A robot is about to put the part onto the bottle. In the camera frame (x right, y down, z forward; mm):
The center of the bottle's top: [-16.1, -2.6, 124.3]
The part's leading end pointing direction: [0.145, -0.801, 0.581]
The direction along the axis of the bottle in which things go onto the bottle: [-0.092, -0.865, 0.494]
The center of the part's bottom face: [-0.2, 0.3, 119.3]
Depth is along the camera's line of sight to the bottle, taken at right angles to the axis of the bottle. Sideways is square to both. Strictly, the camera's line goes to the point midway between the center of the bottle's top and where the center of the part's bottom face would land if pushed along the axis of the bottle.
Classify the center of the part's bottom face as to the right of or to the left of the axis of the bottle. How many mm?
15.3 mm right
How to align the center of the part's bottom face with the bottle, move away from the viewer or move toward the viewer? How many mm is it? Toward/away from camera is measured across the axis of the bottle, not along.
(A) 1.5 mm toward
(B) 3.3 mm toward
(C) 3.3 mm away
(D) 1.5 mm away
C
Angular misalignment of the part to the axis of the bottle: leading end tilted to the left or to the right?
right
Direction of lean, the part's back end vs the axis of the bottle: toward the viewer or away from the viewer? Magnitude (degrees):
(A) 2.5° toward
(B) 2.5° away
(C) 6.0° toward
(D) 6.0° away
C
